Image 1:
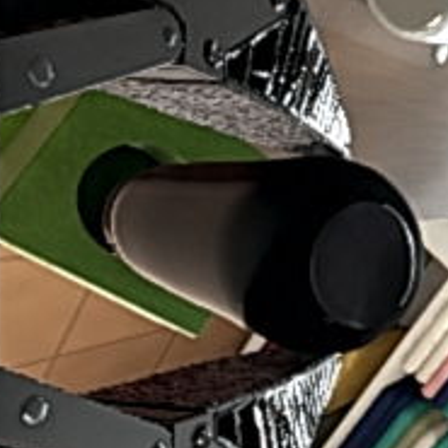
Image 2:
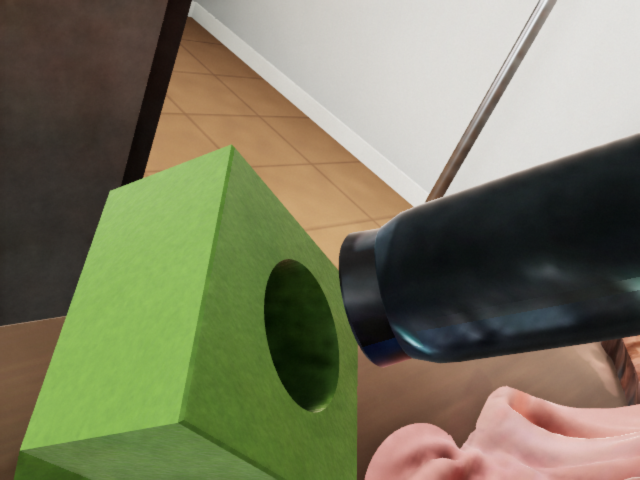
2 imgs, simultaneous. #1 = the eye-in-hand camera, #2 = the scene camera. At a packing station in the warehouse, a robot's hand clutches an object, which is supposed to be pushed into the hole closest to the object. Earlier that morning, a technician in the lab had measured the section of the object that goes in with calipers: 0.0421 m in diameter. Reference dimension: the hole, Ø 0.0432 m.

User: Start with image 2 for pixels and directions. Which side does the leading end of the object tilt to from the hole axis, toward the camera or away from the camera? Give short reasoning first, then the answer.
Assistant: If it were straight, the object would be seen about 70° from end-on
It's seen about 71° from end-on
Its tail end leans 71 - 70 = 1° away from the camera, so its leading end points toward the camera
Answer: toward
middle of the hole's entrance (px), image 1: (145, 203)
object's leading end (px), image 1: (163, 221)
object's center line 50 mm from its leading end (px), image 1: (221, 233)
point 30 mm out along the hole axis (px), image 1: (178, 208)
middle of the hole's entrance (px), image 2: (305, 333)
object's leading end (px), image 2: (366, 299)
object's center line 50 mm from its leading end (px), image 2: (557, 254)
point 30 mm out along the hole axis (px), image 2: (405, 311)
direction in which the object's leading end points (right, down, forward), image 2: [-0.90, 0.26, 0.36]
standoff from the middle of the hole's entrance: 19.7 mm
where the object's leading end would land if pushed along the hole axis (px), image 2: (302, 314)
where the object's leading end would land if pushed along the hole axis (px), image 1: (142, 217)

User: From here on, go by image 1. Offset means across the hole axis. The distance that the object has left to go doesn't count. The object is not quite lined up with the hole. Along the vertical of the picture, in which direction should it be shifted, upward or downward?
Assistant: Upward
